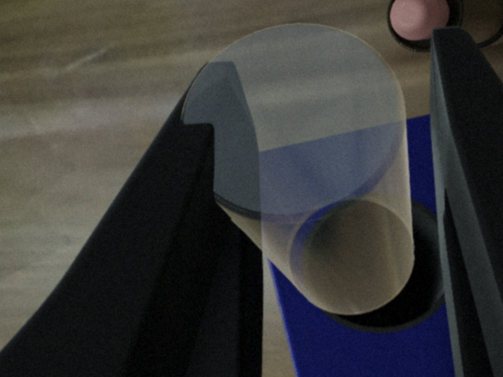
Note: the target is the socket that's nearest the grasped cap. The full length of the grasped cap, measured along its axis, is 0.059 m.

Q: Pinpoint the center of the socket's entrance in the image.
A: (379, 260)
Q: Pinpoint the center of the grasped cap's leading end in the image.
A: (351, 255)
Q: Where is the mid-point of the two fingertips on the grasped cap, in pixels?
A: (336, 86)
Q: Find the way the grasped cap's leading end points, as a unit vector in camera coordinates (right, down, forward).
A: [0.09, 0.27, 0.96]
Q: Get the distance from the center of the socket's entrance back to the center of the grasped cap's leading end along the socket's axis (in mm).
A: 9.3 mm
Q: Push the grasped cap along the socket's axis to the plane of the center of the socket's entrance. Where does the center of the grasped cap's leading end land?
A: (348, 271)
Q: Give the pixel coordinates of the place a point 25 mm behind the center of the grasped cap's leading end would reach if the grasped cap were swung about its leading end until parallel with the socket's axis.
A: (359, 198)
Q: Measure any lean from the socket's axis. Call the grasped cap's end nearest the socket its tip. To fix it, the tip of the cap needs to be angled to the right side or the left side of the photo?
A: It needs to be angled to the left side.
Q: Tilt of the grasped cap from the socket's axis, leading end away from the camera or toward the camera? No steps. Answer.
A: away
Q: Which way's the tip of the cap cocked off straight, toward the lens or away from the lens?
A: Away
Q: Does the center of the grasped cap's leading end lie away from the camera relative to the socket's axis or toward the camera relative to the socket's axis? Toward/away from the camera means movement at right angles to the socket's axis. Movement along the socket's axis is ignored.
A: toward
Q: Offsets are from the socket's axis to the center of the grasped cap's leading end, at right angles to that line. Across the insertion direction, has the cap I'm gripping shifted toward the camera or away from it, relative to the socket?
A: It has shifted toward the camera.
